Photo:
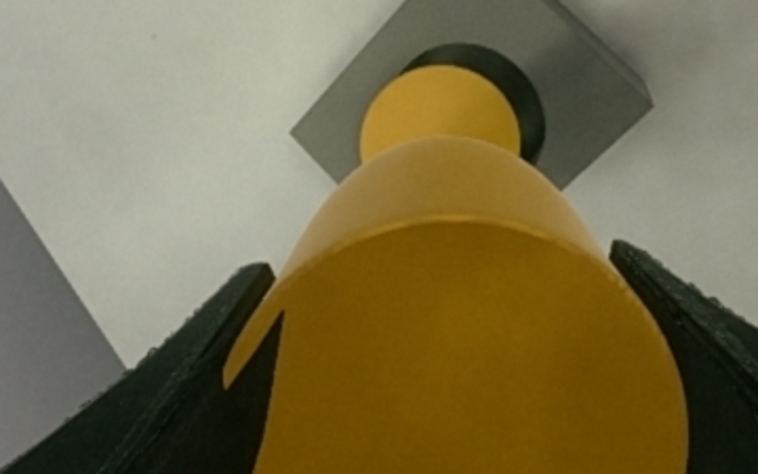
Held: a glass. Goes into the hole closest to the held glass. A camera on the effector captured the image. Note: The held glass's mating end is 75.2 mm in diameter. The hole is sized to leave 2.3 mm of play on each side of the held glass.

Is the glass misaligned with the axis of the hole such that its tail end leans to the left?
No
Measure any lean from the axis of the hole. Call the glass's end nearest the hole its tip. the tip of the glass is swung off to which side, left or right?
left
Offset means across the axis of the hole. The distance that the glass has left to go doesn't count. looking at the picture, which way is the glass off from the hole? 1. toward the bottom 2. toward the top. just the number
1
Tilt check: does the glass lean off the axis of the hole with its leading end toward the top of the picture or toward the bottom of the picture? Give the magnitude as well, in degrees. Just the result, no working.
2° down
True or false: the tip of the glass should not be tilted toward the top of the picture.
False
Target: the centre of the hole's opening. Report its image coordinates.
(463, 123)
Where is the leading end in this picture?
(440, 143)
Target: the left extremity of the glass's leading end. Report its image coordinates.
(360, 144)
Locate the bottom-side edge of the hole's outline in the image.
(463, 201)
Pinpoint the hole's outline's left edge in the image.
(387, 117)
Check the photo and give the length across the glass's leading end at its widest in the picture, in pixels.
160
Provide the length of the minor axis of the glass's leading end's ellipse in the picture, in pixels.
156
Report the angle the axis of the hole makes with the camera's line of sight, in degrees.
22
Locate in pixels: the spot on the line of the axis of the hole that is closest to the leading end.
(456, 132)
